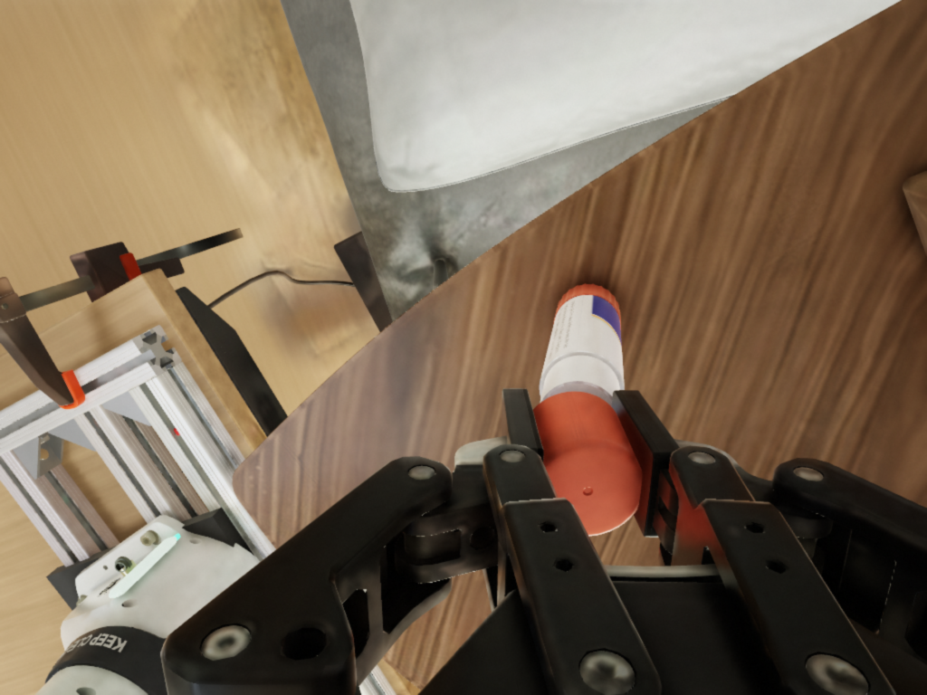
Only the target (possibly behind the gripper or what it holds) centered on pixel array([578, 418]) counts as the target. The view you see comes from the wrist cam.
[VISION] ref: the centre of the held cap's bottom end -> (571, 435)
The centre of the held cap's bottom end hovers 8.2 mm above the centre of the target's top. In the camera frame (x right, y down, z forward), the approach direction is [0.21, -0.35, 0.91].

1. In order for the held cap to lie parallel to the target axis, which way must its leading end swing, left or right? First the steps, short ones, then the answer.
Leading end at (571, 435)
20 mm back along its center line: (583, 477)
If it were straight, that would be at (567, 475)
The difference has a component of 16.4 px right
At about 4.25 px/mm, that's 16.4 / 4.25 = 3.9 mm
Its tail end leans asin(3.9 / 20) = 11° that way, so its leading end points left
Final answer: right
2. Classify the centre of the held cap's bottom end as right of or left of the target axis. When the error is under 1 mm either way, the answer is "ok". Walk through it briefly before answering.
Leading end at (571, 435), target at (578, 418)
Gap along the axis ≈ 8.2 mm
Pushed straight on, it lands at (572, 421)
Its miss has a component of 5.5 px left
Scale that way ≈ 3.61 px/mm
Offset = 5.5 / 3.61 = 1.5 mm
Final answer: left
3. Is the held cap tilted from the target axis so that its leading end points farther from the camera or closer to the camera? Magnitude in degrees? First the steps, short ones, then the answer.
Leading end at (571, 435)
20 mm back along its center line: (583, 477)
If it were straight, that would be at (567, 475)
The difference has a component of 0.2 px farther from the camera
At about 3.57 px/mm, that's 0.2 / 3.57 = 0.1 mm
Its tail end leans asin(0.1 / 20) = 0° that way
Final answer: 0°
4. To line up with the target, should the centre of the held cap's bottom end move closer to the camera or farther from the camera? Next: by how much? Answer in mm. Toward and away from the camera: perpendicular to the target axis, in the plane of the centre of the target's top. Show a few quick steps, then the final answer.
Leading end at (571, 435), target at (578, 418)
Gap along the axis ≈ 8.2 mm
Pushed straight on, it lands at (572, 421)
Its miss has a component of 3.4 px farther from the camera
Scale that way ≈ 3.16 px/mm
Offset = 3.4 / 3.16 = 1.1 mm
Final answer: 1.1 mm closer
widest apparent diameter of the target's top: 84 px
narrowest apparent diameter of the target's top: 72 px
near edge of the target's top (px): (582, 381)
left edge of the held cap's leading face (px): (522, 434)
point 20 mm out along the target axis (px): (575, 455)
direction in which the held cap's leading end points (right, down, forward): [0.02, -0.37, 0.93]
